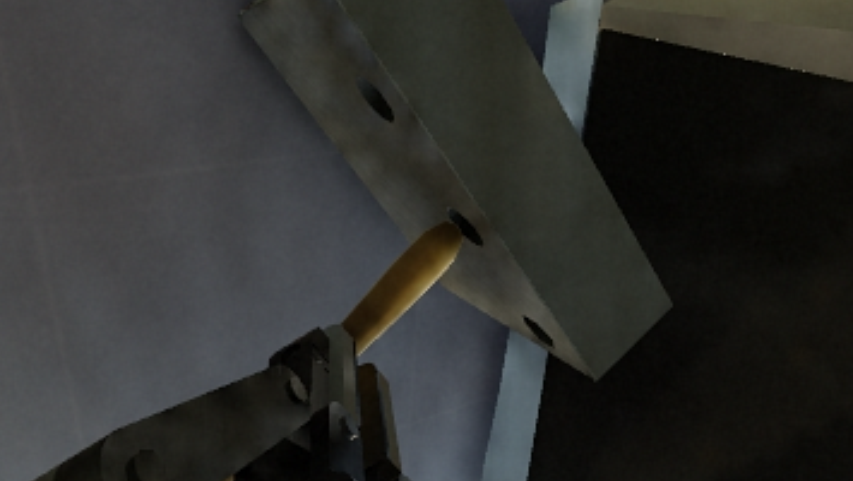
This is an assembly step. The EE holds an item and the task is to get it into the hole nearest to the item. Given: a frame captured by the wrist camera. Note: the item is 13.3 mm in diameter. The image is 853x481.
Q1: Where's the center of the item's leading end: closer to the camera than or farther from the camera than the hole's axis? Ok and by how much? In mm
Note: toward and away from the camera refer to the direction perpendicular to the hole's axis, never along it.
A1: Hard to tell from this view: somewhere between 6.0 mm closer and 7.0 mm farther. I'd look again from closer, or from another side.
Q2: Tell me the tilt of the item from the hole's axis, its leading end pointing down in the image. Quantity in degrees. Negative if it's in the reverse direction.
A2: -4
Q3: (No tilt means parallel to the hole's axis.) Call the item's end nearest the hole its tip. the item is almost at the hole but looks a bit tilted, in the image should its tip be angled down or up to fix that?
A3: its tip should be angled down.
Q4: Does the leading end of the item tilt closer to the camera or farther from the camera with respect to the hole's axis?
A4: farther
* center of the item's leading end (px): (456, 227)
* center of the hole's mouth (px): (465, 227)
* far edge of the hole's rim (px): (460, 231)
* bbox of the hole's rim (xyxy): [447, 208, 483, 246]
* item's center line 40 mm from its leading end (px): (372, 315)
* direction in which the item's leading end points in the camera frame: [0.67, -0.67, 0.33]
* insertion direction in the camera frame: [0.74, -0.66, 0.12]
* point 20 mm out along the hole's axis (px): (419, 269)
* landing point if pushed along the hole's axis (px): (461, 223)
